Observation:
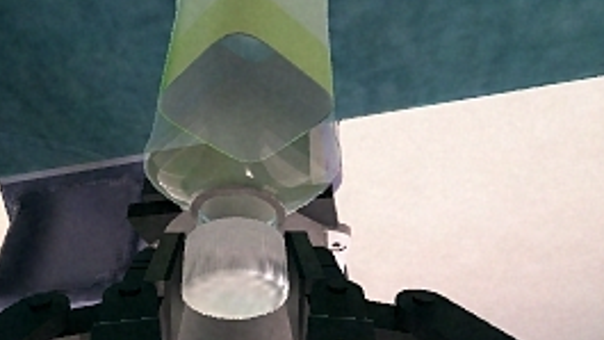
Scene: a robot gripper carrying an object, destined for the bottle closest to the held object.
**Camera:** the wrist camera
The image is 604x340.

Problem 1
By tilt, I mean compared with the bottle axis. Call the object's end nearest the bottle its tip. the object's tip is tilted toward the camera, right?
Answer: no
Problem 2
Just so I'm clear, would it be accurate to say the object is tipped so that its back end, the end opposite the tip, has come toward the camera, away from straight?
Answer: Yes
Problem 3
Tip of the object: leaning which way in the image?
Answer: Left
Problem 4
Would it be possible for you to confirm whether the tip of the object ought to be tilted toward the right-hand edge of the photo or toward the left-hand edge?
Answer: It ought to be tilted toward the right-hand edge.
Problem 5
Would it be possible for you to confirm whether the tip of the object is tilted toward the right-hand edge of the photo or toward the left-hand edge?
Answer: It is tilted toward the left-hand edge.
